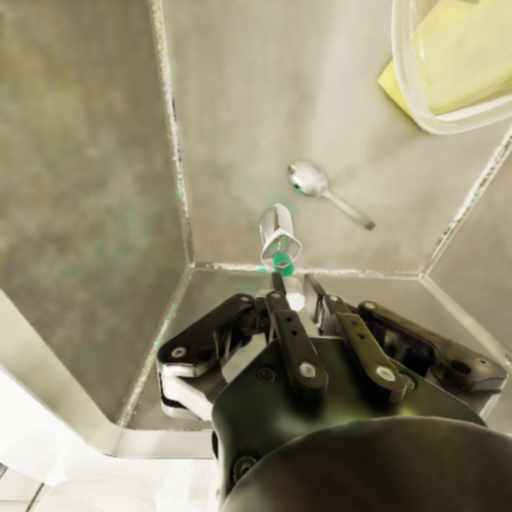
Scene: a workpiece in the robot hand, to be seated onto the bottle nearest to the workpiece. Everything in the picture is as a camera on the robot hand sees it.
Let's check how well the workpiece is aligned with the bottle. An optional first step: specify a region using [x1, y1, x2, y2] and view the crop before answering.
[230, 240, 330, 340]
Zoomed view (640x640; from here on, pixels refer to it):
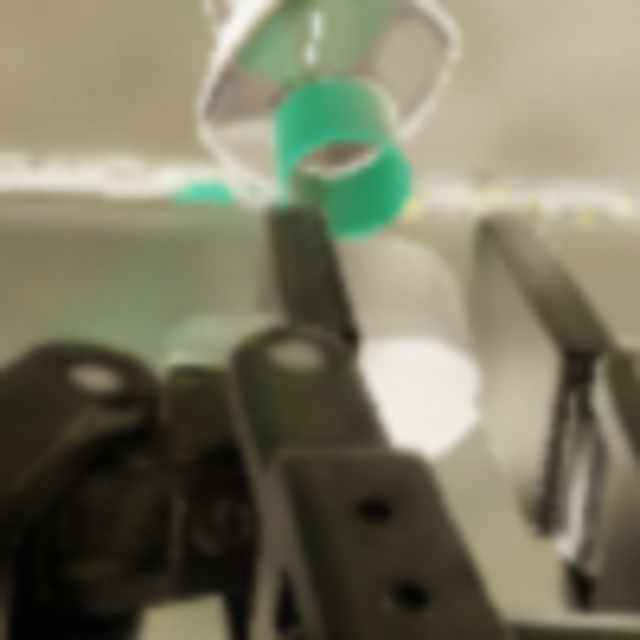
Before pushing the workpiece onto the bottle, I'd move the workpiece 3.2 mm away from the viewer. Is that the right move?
Yes. It's already straight, so go ahead.
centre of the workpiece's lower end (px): (368, 304)
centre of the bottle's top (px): (344, 188)
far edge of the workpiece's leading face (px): (380, 365)
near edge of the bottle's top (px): (334, 135)
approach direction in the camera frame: [-0.01, -0.56, 0.83]
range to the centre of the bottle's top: 20.6 cm
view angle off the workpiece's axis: 44°
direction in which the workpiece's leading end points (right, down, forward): [-0.03, -0.56, 0.83]
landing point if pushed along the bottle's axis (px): (342, 171)
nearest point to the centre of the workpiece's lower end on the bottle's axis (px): (370, 321)
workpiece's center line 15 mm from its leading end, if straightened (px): (384, 386)
